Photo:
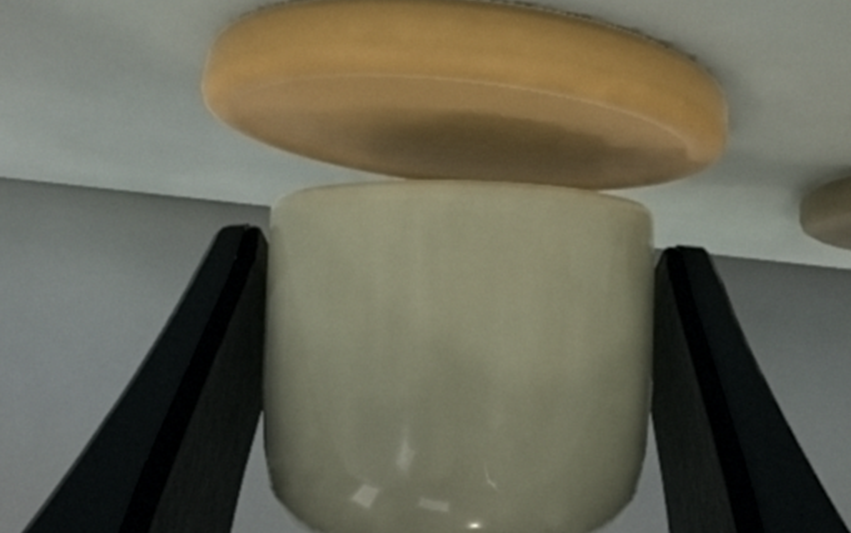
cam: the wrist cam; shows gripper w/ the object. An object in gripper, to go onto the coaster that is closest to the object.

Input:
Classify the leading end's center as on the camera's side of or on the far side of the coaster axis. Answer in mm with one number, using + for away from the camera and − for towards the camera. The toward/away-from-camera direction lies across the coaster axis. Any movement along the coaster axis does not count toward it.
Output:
5.1

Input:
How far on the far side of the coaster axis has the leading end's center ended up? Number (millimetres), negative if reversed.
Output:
5.1

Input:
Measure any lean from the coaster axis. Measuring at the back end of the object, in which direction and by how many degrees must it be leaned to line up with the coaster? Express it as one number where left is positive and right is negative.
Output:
+3.7°

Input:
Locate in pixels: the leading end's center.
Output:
x=465, y=210

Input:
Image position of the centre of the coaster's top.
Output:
x=464, y=139

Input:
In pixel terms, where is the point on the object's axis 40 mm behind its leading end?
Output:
x=452, y=510

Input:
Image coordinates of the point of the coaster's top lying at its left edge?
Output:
x=210, y=113

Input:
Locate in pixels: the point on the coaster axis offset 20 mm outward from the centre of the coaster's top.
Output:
x=449, y=279

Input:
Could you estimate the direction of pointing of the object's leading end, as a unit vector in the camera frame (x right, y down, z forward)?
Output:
[0.03, -0.96, 0.29]

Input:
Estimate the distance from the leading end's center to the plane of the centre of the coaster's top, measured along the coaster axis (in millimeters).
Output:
9.6 mm

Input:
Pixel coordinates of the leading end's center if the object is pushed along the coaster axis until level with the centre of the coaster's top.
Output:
x=471, y=148

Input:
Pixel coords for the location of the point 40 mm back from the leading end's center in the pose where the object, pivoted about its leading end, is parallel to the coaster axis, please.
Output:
x=433, y=509
